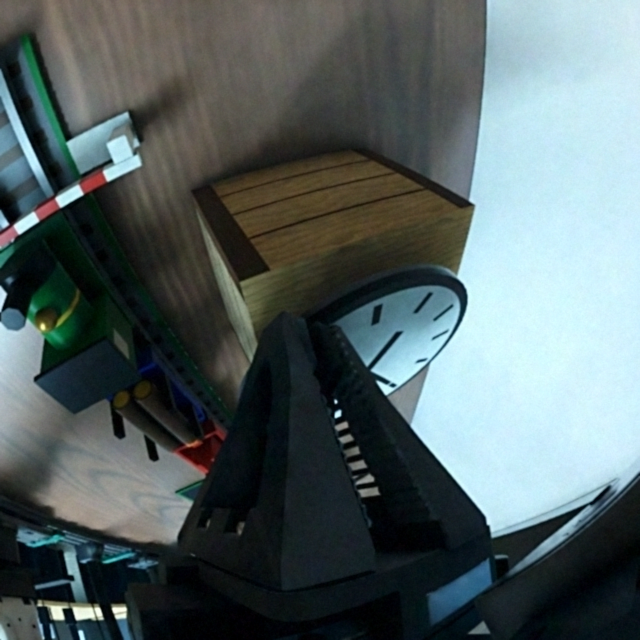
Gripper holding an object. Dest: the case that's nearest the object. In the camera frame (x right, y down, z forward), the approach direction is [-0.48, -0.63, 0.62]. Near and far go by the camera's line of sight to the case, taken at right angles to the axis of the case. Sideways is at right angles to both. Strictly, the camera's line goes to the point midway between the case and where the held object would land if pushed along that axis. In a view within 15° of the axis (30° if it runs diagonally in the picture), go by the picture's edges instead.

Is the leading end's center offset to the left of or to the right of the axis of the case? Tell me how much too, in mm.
Left, 17.3 mm

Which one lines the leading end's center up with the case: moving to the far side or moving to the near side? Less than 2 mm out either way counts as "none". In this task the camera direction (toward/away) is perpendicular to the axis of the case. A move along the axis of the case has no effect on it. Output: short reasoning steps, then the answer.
Leading end at (359, 361), case at (373, 331)
Gap along the axis ≈ 23.2 mm
Pushed straight on, it lands at (337, 333)
Its miss has a component of 21.3 px to the near side
Scale that way ≈ 0.9 px/mm
Offset = 21.3 / 0.9 = 23.7 mm
=> Far side

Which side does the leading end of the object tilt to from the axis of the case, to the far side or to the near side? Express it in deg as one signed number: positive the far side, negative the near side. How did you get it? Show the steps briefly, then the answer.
If it were straight, the object would be seen about 62° from end-on
It's seen about 68° from end-on
Its back end leans 68 - 62 = 6° to the far side, so its leading end points to the near side
=> -6

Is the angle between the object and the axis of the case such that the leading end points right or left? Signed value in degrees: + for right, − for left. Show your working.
Leading end at (359, 361)
10 mm back along its center line: (368, 376)
If it were straight, that would be at (369, 374)
The difference has a component of 1.9 px left
At about 1.93 px/mm, that's 1.9 / 1.93 = 1.0 mm
Its back end leans asin(1.0 / 10) = 6° that way, so its leading end points right
=> 6
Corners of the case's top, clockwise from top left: (239, 281), (476, 204), (433, 353), (283, 431)
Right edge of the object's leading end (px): (460, 289)
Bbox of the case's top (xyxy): [239, 204, 476, 431]
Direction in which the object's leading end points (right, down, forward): [-0.44, -0.73, 0.53]
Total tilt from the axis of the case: 8 deg
